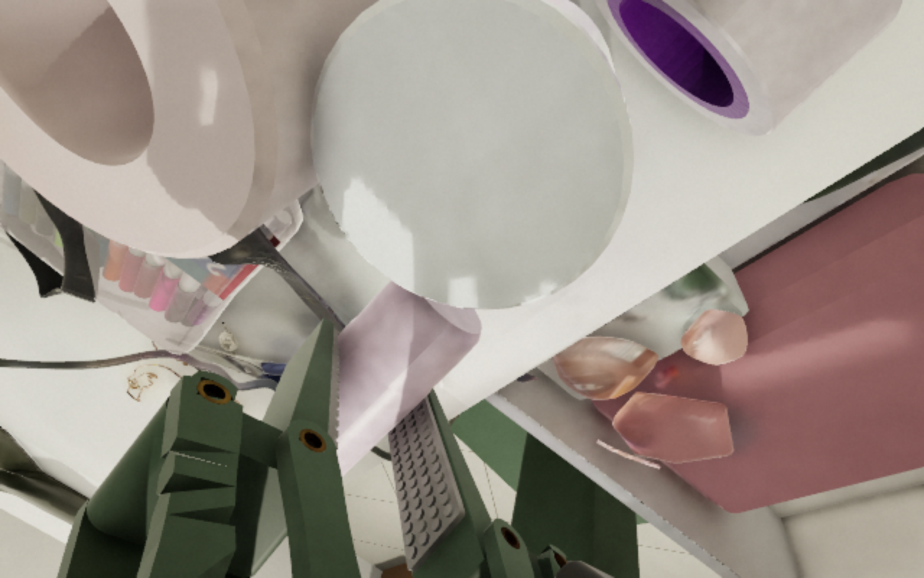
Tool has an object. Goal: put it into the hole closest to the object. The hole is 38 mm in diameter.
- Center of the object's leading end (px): [447, 298]
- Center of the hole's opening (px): [673, 55]
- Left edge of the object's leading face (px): [411, 263]
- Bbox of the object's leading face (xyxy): [408, 262, 484, 336]
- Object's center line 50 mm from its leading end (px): [359, 389]
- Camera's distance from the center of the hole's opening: 13.6 cm
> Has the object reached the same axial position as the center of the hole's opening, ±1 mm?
No
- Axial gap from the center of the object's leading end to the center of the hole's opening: 93.7 mm
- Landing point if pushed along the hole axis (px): [671, 56]
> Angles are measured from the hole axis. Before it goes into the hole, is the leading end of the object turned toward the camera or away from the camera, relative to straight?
away
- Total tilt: 6°
